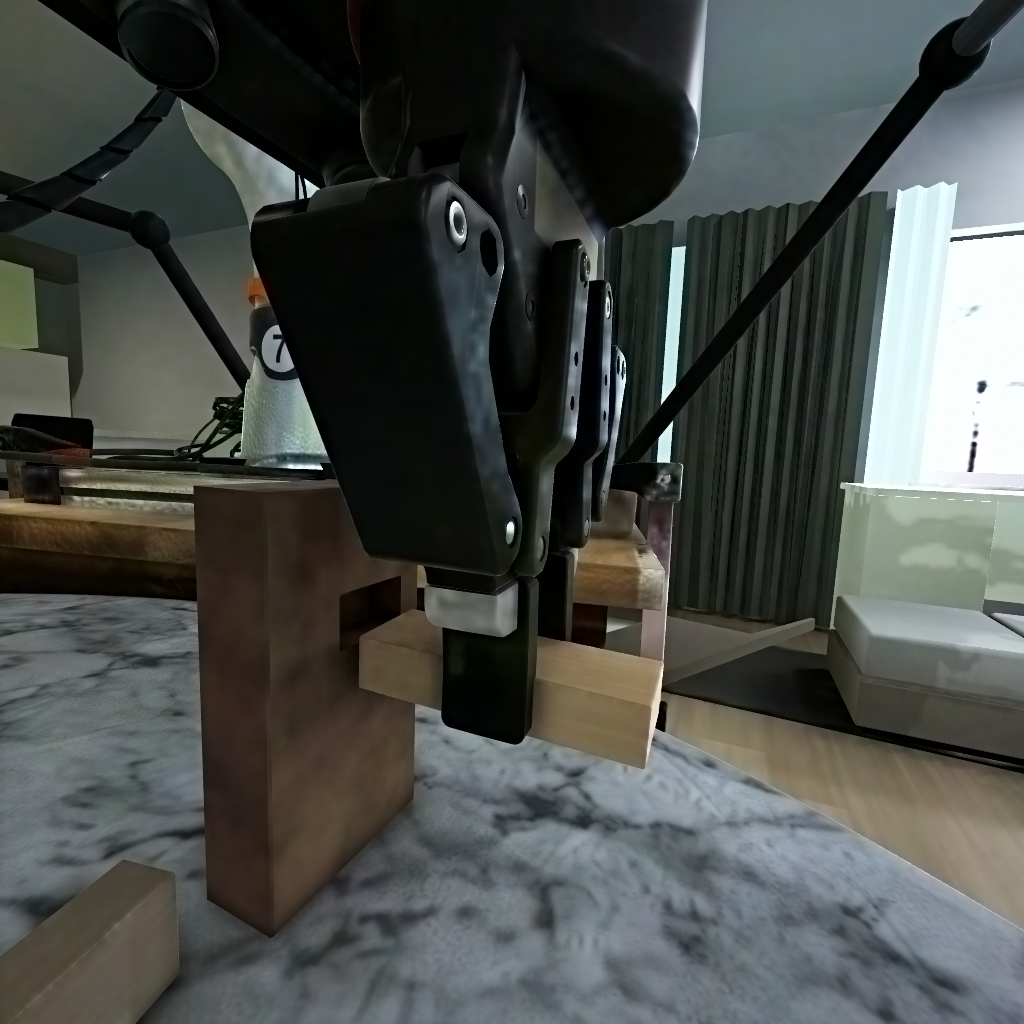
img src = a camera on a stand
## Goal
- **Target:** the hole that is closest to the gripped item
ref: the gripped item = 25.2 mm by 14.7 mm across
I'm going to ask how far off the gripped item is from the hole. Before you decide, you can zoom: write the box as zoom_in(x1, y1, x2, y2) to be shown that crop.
zoom_in(170, 420, 740, 990)
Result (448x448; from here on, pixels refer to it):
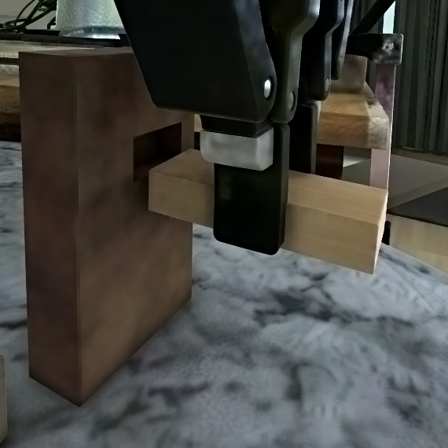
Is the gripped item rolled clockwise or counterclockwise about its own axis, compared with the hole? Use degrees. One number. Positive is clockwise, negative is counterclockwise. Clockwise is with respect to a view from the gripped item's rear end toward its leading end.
-1
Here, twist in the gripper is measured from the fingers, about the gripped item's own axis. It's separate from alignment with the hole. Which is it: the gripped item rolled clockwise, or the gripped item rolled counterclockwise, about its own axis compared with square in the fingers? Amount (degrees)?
1° counterclockwise
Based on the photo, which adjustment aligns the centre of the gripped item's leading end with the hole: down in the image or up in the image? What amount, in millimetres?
8.5 mm up
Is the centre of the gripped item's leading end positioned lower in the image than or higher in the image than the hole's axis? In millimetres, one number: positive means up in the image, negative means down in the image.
-8.5
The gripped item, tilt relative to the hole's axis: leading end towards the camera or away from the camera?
Towards
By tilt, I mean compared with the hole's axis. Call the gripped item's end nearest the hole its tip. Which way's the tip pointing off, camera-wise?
Toward the camera.
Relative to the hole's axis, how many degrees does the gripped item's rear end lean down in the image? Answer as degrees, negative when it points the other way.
0
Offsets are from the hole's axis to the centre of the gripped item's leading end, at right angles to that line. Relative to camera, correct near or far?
Near
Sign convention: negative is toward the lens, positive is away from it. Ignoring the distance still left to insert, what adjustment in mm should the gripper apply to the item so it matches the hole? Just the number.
-3.5
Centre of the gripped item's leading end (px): (170, 176)
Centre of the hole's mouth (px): (159, 149)
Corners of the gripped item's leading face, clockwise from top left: (148, 169), (190, 147), (189, 183), (147, 210)
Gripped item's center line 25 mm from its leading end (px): (231, 191)
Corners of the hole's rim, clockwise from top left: (133, 137), (181, 121), (181, 160), (133, 182)
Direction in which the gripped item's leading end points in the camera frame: [-0.92, -0.11, 0.37]
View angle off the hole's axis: 52°
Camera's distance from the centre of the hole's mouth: 15.7 cm
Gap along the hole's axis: 5.5 mm
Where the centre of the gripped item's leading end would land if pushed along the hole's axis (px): (158, 174)
